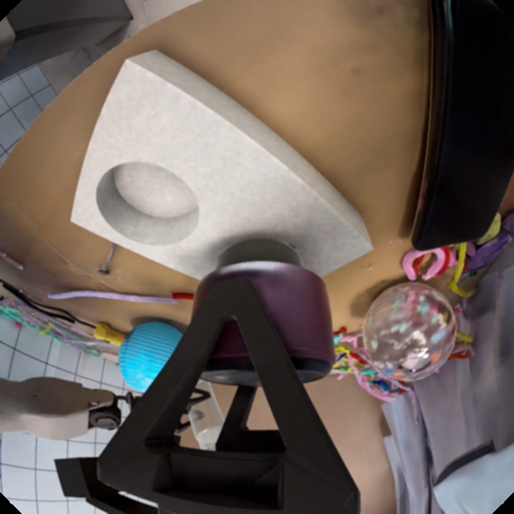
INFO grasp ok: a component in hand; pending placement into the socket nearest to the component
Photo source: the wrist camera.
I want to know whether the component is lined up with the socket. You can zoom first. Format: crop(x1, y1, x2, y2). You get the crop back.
crop(190, 170, 350, 330)
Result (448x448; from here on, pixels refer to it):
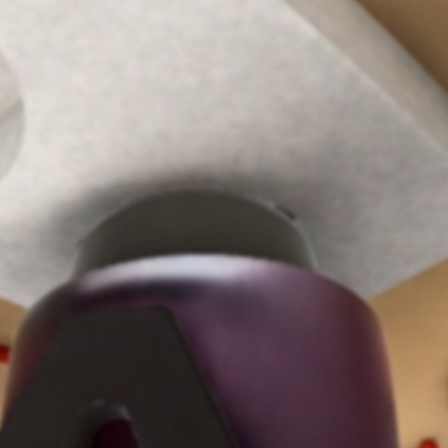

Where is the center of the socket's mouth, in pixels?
(196, 274)

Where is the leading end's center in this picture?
(193, 259)

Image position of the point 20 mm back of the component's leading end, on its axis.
(193, 346)

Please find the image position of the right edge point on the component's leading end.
(306, 257)

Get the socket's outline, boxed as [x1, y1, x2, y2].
[71, 192, 321, 334]

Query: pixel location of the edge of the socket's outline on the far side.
(198, 335)

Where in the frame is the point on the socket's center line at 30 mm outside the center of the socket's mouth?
(200, 401)

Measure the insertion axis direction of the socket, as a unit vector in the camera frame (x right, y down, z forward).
[-0.01, -0.80, 0.60]

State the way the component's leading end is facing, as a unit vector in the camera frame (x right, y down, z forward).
[0.00, -0.80, 0.59]

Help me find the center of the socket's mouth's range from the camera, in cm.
14.7 cm

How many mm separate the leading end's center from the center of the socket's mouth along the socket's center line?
3.1 mm

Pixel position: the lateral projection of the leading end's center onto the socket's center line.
(197, 286)

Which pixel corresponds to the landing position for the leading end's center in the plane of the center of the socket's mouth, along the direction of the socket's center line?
(193, 246)

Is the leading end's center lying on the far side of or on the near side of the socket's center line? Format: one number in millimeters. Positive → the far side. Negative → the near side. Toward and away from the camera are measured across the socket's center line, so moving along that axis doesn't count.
-10.2

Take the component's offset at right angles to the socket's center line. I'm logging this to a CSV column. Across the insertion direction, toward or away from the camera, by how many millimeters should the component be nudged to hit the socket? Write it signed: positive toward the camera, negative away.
-10.2

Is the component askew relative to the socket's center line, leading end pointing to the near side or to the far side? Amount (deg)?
0°

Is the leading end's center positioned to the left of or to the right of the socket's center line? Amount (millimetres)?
Left, 0.6 mm
